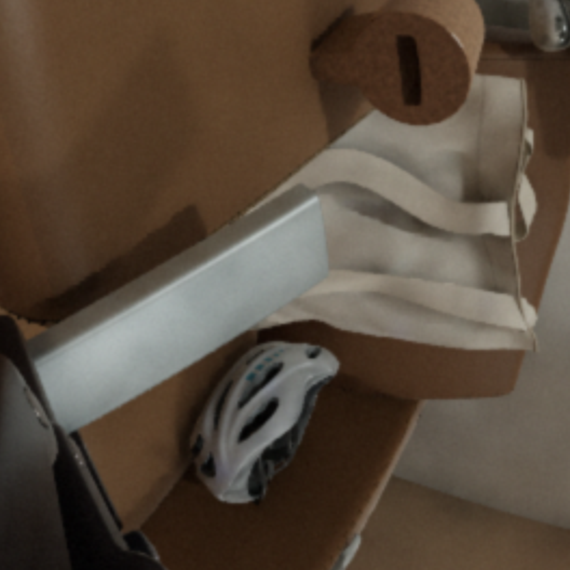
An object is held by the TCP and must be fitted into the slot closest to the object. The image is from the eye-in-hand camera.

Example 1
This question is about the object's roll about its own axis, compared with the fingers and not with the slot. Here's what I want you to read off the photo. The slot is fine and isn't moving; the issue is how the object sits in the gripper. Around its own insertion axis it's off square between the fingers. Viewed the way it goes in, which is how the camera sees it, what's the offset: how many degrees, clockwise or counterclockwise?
6.2 degrees clockwise
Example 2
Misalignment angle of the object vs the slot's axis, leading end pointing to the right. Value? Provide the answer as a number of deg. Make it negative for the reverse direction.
24.8
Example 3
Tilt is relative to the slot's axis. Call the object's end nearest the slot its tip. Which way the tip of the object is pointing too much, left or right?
It points too much to the right.
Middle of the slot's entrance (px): (409, 71)
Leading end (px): (318, 233)
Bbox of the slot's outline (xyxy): [395, 35, 421, 105]
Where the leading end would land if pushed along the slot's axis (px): (411, 71)
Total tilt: 27.1 deg
